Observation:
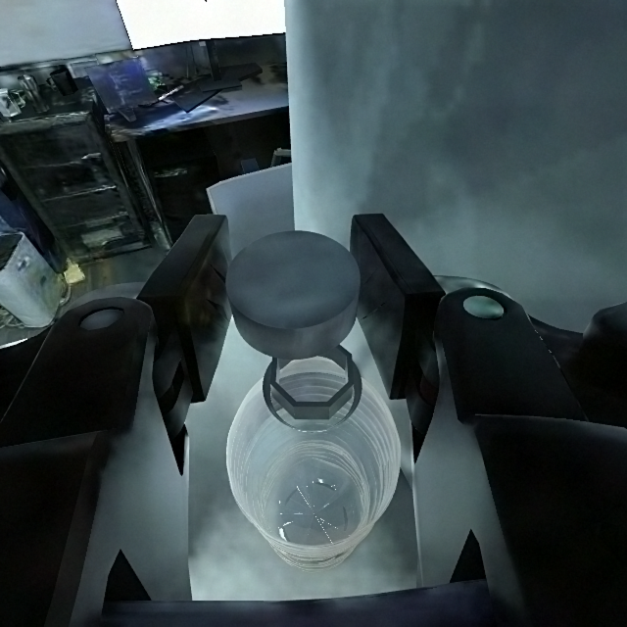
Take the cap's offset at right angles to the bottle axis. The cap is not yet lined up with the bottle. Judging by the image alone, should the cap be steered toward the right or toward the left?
Toward the right
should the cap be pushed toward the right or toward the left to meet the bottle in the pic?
toward the right
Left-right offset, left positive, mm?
3.4 mm
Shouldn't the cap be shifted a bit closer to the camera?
Yes
